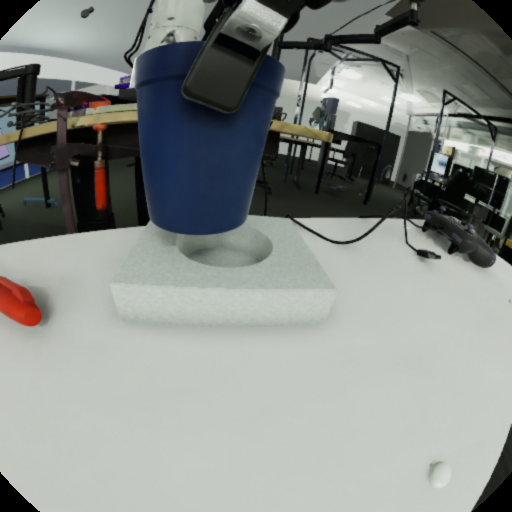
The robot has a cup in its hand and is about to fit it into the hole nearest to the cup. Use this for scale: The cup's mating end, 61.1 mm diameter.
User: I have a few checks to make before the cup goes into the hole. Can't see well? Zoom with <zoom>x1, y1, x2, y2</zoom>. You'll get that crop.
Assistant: <zoom>70, 80, 330, 340</zoom>
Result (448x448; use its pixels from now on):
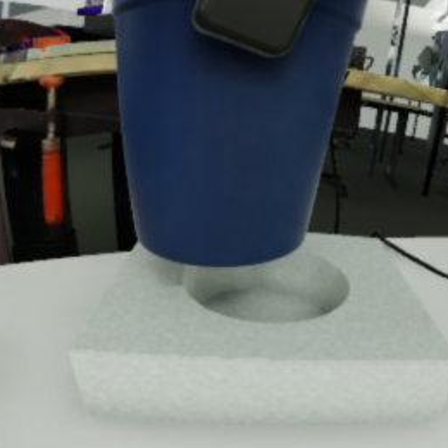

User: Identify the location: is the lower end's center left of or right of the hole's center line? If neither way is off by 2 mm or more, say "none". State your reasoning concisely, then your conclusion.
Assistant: Lower end at [221, 233], hole at [266, 276]
Gap along the axis ≈ 17.8 mm
Pushed straight in, it lands at [220, 280]
Its miss has a component of 46.3 px left
Scale that way ≈ 2.74 px/mm
Offset = 46.3 / 2.74 = 16.9 mm
Final answer: Left

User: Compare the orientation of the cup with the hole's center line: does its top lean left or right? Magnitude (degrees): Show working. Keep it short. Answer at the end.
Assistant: Lower end at [221, 233]
50 mm back along its center line: [229, 82]
If it were straight, that would be at [230, 82]
The difference has a component of 1.3 px left
At about 3.29 px/mm, that's 1.3 / 3.29 = 0.4 mm
Its top leans asin(0.4 / 50) = 0° that way
Final answer: 0°

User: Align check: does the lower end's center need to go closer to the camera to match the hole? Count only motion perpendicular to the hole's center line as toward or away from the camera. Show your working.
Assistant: Lower end at [221, 233], hole at [266, 276]
Gap along the axis ≈ 17.8 mm
Pushed straight in, it lands at [220, 280]
Its miss has a component of 6.1 px closer to the camera
Scale that way ≈ 1.27 px/mm
Offset = 6.1 / 1.27 = 4.8 mm
Final answer: No
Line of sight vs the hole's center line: 63°
